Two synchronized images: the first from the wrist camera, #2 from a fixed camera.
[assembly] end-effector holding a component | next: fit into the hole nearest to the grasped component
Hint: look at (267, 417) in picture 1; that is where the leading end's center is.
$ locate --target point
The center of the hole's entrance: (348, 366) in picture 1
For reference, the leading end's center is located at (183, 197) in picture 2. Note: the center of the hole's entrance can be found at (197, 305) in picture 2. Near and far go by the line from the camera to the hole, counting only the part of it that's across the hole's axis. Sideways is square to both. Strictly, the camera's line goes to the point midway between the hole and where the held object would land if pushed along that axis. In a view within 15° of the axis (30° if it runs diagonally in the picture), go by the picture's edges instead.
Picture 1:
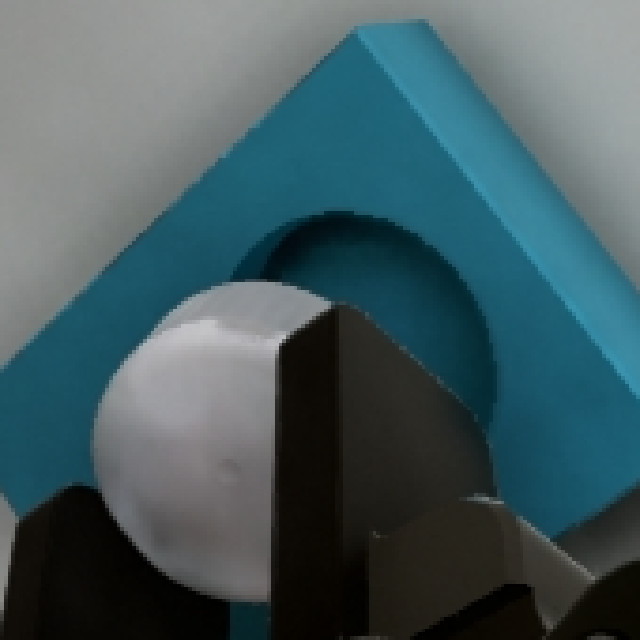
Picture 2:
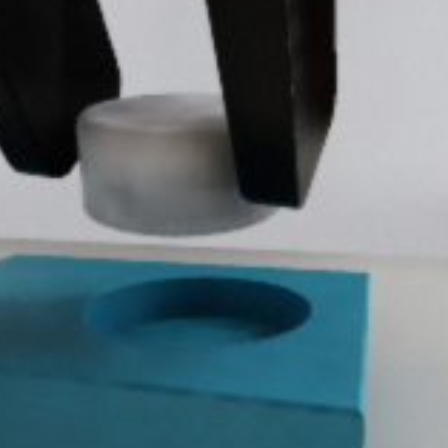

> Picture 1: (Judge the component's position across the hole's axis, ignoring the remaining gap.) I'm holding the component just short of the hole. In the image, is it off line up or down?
down
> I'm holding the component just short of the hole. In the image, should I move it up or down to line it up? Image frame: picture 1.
up
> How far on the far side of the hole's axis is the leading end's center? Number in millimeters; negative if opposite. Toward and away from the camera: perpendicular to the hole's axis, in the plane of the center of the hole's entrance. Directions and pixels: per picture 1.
1.6
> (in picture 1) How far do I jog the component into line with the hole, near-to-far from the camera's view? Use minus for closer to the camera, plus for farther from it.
-1.6 mm
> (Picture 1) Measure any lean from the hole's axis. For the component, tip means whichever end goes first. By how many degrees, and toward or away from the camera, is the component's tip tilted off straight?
6 degrees, away from the camera.
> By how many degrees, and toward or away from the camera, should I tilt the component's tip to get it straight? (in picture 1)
6 degrees, toward the camera.
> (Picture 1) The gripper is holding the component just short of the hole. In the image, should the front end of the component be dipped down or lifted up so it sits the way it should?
down
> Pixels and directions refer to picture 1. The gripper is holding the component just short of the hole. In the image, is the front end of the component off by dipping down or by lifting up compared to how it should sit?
up
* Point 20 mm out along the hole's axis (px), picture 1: (256, 415)
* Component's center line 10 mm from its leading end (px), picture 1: (236, 461)
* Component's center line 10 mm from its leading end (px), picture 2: (181, 126)
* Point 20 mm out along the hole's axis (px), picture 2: (195, 167)
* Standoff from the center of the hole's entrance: 15.9 mm
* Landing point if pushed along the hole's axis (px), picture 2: (185, 305)
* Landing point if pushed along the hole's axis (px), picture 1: (340, 378)
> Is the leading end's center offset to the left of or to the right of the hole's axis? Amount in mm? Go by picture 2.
Left, 1.8 mm
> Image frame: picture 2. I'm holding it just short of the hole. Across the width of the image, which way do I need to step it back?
To the right.
